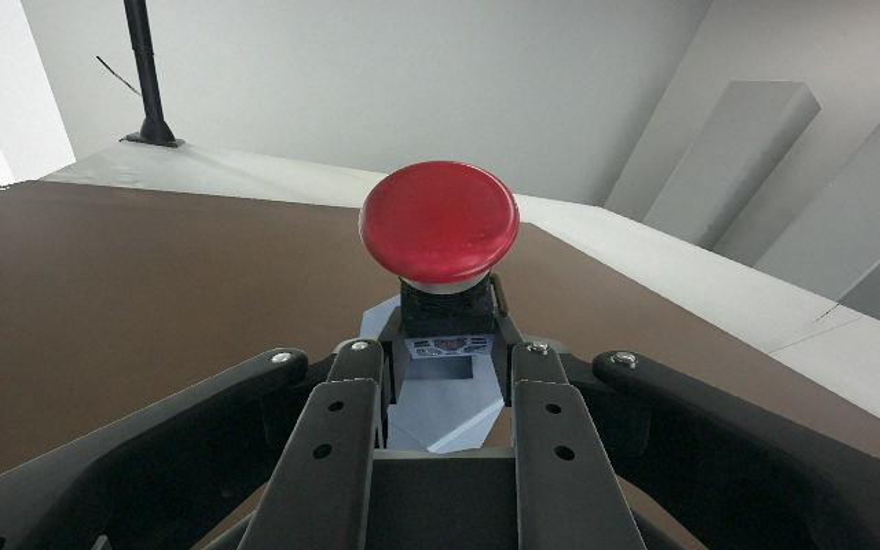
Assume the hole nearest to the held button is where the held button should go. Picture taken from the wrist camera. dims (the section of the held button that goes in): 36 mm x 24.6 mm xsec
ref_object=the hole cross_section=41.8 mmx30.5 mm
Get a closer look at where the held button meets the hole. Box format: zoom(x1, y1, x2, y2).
zoom(310, 150, 560, 400)
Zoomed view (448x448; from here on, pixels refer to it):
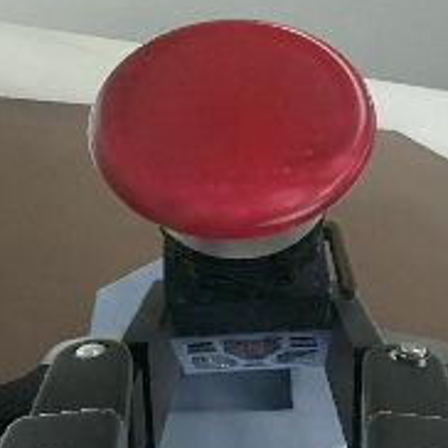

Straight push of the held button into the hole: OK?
No. Twist the held button 2° clockwise, as seen from its tail end. Shift the held button 11 mm left. Then guide it straight in.

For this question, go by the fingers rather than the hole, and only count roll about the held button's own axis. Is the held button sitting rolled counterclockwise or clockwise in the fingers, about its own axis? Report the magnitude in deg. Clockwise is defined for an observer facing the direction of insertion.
2° counterclockwise

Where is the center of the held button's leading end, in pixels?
(252, 328)

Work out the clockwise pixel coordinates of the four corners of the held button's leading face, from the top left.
(186, 294), (314, 285), (325, 367), (184, 375)

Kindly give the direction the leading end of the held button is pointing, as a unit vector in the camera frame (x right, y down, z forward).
[0.09, 0.56, 0.82]

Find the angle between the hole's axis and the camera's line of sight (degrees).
22

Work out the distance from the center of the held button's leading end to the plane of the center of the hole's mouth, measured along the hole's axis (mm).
8

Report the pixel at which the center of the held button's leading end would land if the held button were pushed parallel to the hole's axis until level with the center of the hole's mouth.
(253, 341)
